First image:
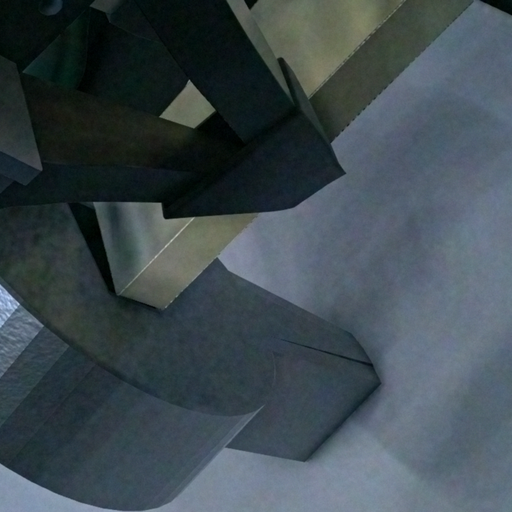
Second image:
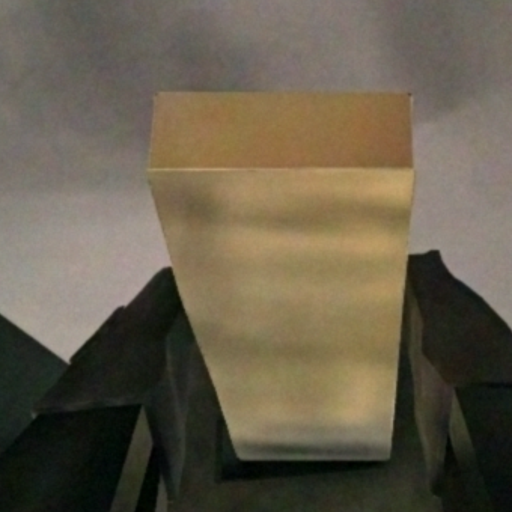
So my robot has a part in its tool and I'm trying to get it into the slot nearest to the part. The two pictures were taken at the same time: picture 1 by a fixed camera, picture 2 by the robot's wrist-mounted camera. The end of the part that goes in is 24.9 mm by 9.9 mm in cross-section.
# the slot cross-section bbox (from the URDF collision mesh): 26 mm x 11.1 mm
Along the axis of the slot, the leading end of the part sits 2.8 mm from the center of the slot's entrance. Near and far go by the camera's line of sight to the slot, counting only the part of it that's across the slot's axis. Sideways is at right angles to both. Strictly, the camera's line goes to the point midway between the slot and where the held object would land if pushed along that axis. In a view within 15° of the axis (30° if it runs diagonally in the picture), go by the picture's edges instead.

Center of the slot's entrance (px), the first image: (109, 252)
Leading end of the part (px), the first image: (125, 253)
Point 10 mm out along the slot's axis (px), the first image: (143, 211)
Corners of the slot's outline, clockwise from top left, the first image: (64, 196), (110, 216), (156, 309), (109, 291)
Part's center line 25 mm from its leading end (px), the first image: (212, 160)
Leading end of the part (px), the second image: (314, 432)
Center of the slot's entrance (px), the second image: (297, 442)
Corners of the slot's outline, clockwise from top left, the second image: (222, 420), (373, 403), (377, 465), (220, 480)
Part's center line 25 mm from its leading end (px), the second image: (307, 364)
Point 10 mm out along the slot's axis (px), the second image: (284, 414)
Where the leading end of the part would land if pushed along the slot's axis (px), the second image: (317, 439)
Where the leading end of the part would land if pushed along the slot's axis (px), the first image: (116, 264)

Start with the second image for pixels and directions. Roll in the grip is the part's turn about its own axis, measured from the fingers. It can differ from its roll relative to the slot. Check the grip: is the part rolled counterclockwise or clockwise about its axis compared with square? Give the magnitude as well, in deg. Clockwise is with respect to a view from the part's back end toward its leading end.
2 deg clockwise

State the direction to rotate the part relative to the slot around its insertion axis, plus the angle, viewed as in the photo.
counterclockwise, 2°

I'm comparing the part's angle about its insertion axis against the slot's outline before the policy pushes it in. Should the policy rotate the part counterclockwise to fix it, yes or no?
Yes.

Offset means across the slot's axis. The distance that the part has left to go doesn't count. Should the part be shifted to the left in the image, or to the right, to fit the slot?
It should be shifted to the left.

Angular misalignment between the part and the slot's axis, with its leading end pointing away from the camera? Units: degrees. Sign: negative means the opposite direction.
7

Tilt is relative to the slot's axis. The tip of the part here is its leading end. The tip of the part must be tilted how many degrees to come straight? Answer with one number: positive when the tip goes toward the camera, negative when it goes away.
+7°
